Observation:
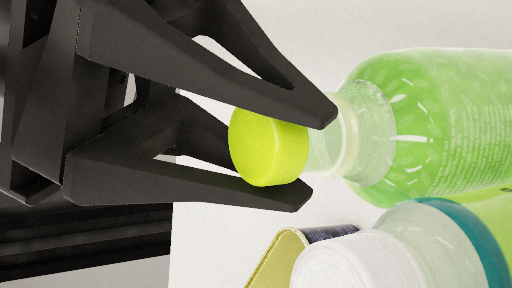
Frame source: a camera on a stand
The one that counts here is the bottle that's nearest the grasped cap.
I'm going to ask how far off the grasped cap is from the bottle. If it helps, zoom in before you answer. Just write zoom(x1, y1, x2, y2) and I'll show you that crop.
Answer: zoom(210, 50, 390, 230)
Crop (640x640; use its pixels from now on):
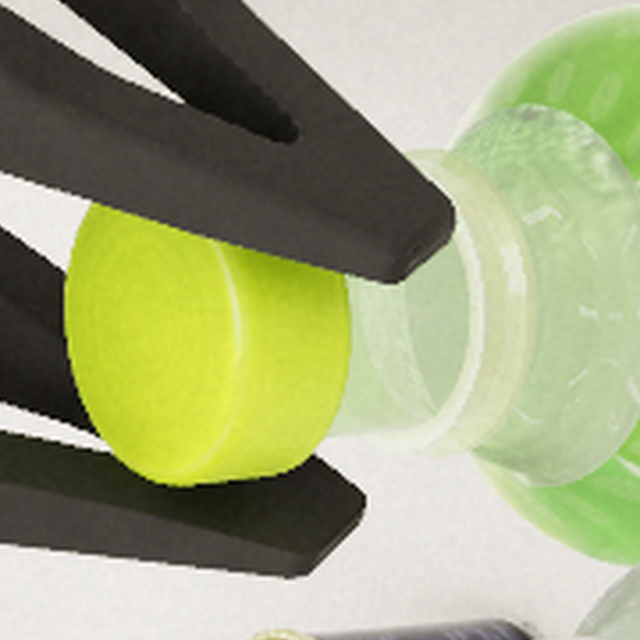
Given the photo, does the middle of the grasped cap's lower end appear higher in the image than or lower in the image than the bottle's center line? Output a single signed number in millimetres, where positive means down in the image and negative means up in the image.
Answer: -0.1
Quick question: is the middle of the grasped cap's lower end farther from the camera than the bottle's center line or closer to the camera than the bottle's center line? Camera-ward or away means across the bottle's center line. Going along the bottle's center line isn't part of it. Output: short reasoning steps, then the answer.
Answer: Leading end at (249, 315), bottle at (307, 311)
Gap along the axis ≈ 14.7 mm
Pushed straight on, it lands at (374, 304)
Its miss has a component of 67.9 px closer to the camera
Scale that way ≈ 6.12 px/mm
Offset = 67.9 / 6.12 = 11.1 mm
Answer: Closer
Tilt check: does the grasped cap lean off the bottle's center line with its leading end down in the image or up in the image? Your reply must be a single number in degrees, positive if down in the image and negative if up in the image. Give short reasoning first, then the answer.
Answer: Leading end at (249, 315)
10 mm back along its center line: (162, 324)
If it were straight, that would be at (160, 322)
The difference has a component of 2.5 px down in the image
At about 10.92 px/mm, that's 2.5 / 10.92 = 0.2 mm
Its back end leans asin(0.2 / 10) = 1° that way, so its leading end points up in the image
Answer: -1
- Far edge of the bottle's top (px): (233, 317)
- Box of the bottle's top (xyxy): [234, 183, 386, 439]
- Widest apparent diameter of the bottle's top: 257 px
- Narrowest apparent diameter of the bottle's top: 151 px
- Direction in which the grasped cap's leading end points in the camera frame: [0.82, -0.09, 0.57]
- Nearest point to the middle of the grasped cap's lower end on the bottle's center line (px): (184, 321)
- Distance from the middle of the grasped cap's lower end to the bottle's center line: 11.1 mm
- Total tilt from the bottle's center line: 2°
